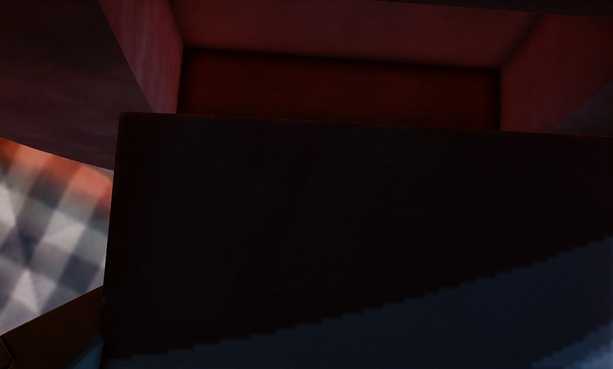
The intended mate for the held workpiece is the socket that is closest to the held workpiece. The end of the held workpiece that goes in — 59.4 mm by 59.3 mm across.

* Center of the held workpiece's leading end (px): (345, 172)
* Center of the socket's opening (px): (352, 102)
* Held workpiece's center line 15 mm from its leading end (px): (342, 268)
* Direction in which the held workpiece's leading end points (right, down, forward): [0.05, -0.98, 0.18]
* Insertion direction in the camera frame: [0.07, -0.97, 0.22]
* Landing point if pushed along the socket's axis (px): (347, 132)

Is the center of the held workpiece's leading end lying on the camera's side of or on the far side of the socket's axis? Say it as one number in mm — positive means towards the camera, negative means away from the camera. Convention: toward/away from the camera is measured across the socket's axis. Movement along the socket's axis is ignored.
-14

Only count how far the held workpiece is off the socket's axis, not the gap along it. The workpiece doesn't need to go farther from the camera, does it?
No, it doesn't.

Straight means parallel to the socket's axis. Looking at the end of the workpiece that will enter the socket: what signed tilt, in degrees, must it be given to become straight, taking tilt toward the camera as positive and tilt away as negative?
-3°

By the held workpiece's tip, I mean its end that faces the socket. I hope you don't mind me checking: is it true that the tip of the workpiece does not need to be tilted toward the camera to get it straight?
Yes

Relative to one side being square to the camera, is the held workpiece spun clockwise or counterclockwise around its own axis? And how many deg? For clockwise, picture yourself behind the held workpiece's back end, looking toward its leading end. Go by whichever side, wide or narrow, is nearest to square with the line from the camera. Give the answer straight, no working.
5 degrees clockwise
